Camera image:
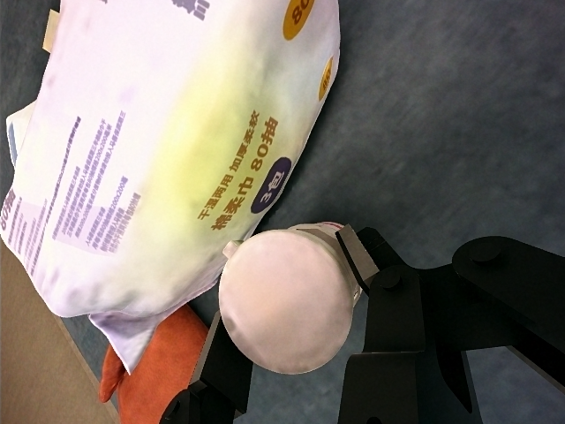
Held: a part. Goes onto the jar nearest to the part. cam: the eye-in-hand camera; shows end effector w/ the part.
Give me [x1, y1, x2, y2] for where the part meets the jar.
[170, 180, 370, 380]
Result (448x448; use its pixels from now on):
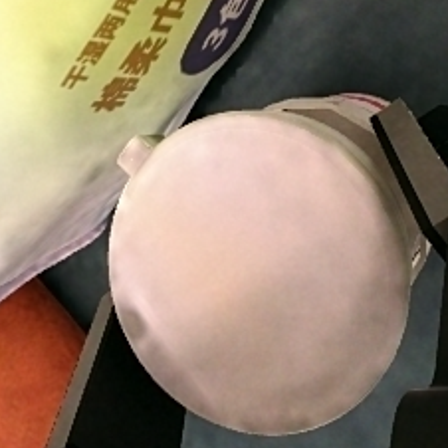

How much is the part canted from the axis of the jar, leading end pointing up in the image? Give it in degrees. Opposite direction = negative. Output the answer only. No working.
-6

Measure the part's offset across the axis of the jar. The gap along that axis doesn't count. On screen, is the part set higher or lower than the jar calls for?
lower

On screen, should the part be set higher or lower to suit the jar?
higher

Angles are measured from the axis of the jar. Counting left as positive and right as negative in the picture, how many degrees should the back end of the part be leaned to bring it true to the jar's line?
6°

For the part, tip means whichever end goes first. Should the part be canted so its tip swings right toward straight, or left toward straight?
Right
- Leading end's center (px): (267, 250)
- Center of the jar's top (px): (306, 216)
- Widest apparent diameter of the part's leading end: 291 px
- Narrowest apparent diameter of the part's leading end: 262 px
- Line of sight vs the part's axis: 22°
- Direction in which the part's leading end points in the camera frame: [0.31, 0.06, 0.95]
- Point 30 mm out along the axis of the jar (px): (249, 268)
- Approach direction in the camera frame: [0.41, -0.05, 0.91]
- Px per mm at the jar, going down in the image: 4.5
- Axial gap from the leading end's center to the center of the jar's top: 18 mm
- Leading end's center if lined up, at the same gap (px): (275, 244)
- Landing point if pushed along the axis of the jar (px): (299, 221)
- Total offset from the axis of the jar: 2 mm
